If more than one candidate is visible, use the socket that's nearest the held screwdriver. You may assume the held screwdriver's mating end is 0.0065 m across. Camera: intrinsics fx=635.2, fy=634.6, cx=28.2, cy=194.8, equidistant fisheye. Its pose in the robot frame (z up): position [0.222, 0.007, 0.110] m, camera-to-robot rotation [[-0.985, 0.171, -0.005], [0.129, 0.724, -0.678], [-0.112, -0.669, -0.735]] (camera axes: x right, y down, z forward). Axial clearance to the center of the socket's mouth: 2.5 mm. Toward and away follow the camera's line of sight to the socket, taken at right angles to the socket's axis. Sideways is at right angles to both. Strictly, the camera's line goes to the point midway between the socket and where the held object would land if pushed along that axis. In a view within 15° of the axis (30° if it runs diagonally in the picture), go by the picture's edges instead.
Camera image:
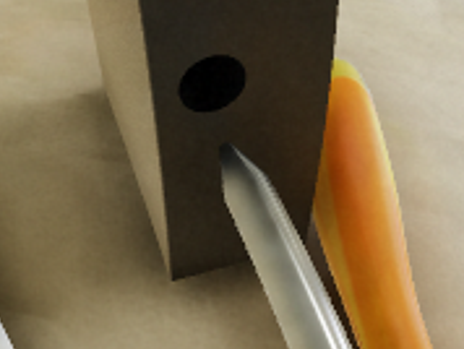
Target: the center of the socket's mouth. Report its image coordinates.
(212, 84)
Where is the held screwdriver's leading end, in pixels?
(225, 147)
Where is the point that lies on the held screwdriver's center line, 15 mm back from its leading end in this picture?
(267, 230)
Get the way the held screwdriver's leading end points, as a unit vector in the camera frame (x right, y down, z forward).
[-0.15, -0.72, 0.67]
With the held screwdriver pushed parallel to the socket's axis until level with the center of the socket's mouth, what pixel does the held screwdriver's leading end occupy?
(219, 135)
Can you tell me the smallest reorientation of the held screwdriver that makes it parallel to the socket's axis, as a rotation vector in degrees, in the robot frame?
[0, 0, -1]
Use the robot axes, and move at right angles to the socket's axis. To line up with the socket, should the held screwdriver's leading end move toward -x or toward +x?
+x
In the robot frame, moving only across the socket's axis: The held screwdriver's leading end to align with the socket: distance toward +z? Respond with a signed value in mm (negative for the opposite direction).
+9.3
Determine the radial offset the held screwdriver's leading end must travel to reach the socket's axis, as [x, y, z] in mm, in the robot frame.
[1.9, 0.0, 9.3]
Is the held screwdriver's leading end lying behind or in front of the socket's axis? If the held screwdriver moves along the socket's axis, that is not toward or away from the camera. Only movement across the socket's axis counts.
behind
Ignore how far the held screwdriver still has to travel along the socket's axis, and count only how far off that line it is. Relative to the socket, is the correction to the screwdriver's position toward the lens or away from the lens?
Toward the lens
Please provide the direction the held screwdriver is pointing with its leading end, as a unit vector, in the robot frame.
[0.02, -1.00, 0.01]
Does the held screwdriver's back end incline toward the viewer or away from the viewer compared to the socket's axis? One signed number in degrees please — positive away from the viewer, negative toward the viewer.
+1
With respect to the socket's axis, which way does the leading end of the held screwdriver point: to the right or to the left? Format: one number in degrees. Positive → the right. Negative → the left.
-1
